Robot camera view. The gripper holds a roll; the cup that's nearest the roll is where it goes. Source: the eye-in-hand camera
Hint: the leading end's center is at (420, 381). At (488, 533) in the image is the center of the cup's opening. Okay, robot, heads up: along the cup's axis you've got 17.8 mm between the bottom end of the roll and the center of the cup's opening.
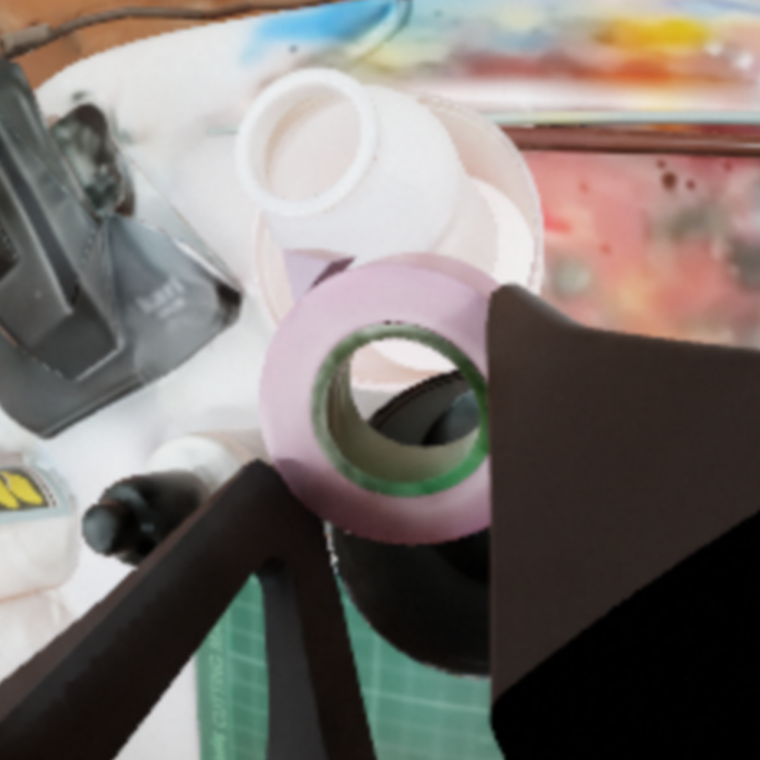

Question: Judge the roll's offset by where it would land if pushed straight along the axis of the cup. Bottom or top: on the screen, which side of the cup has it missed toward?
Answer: top
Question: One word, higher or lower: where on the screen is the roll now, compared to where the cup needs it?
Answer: higher
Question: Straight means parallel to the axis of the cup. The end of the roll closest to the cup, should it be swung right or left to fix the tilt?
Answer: It should be swung right.
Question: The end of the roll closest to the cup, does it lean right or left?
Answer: It leans left.
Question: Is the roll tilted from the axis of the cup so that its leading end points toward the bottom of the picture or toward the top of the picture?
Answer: up
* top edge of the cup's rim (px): (487, 371)
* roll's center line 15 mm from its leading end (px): (399, 407)
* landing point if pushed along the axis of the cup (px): (444, 380)
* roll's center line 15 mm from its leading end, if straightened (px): (392, 381)
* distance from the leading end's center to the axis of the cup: 30.9 mm
